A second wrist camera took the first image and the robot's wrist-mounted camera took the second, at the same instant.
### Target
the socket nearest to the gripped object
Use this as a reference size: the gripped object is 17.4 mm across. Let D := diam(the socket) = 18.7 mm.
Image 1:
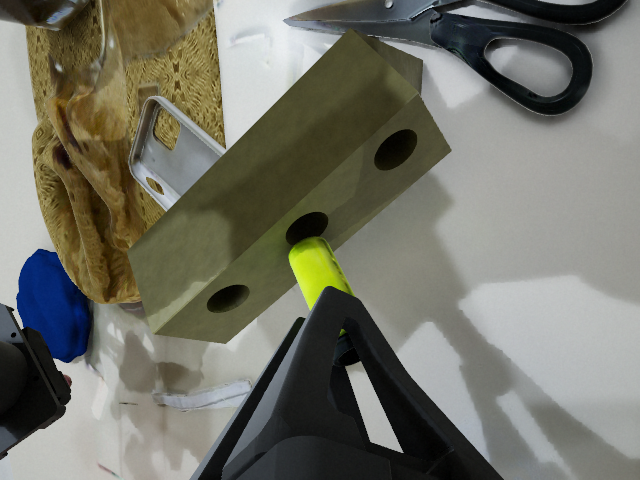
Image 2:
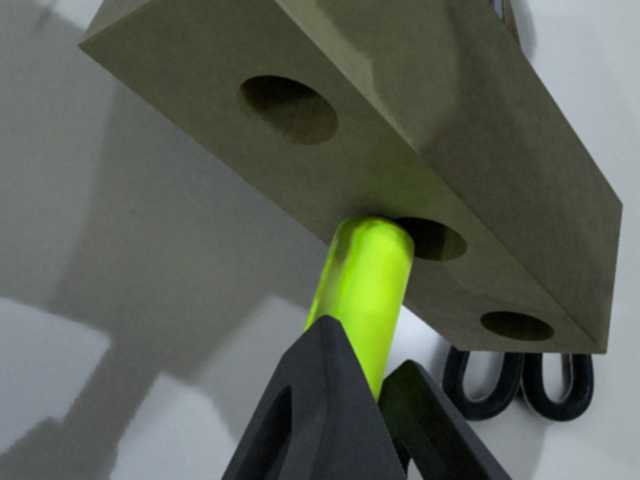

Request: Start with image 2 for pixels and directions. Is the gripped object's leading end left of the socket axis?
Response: Yes
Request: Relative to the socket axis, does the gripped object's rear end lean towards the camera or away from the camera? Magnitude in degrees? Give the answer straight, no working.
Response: Towards, 6°
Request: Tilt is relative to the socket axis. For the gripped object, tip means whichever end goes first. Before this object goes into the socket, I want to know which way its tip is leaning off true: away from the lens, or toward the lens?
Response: Away from the lens
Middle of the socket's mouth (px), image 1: (307, 229)
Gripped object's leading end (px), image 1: (307, 249)
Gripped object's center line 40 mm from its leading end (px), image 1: (347, 334)
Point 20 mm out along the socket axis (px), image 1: (331, 267)
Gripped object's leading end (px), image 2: (376, 236)
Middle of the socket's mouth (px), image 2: (423, 239)
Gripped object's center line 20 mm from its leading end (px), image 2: (352, 318)
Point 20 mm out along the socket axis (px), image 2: (402, 325)
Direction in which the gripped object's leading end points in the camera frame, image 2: [0.28, -0.82, 0.50]
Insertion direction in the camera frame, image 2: [0.28, -0.86, 0.42]
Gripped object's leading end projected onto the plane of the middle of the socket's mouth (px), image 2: (379, 227)
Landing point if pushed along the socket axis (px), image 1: (304, 245)
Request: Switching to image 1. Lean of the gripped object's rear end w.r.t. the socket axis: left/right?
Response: Left
